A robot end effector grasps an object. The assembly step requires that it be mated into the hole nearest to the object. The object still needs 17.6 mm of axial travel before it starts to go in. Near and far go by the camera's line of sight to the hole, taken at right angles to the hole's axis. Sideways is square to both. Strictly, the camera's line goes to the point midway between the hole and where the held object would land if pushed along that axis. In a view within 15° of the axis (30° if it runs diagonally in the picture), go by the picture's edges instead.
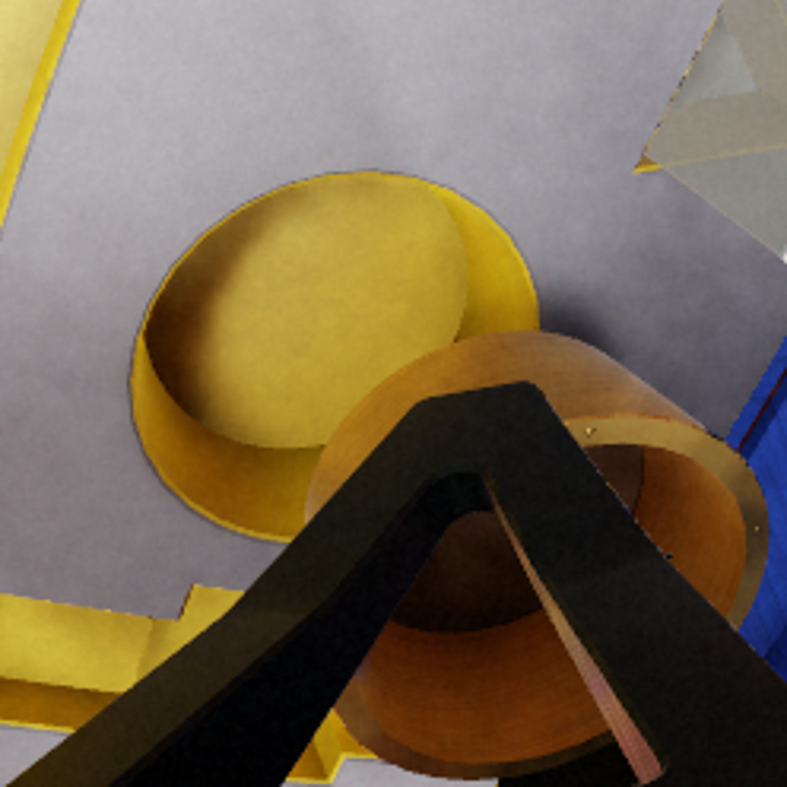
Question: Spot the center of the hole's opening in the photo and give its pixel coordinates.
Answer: (344, 374)

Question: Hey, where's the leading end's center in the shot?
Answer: (485, 492)

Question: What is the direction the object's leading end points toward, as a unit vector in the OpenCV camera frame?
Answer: [-0.38, -0.52, 0.76]

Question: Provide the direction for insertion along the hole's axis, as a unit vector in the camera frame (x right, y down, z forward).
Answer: [-0.40, -0.51, 0.76]

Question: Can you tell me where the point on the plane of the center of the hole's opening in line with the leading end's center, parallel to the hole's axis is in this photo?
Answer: (442, 423)

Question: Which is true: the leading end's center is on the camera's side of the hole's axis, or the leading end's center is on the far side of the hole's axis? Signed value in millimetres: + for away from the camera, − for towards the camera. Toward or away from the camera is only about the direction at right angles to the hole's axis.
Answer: 16.1

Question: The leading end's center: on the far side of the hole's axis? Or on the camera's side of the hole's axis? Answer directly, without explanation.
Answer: far side

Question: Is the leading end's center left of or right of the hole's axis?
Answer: right

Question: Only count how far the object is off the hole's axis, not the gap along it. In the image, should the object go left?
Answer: Yes

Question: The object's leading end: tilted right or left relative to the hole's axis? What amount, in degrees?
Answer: 1° right

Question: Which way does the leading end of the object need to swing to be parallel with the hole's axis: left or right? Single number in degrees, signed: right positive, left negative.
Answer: -1
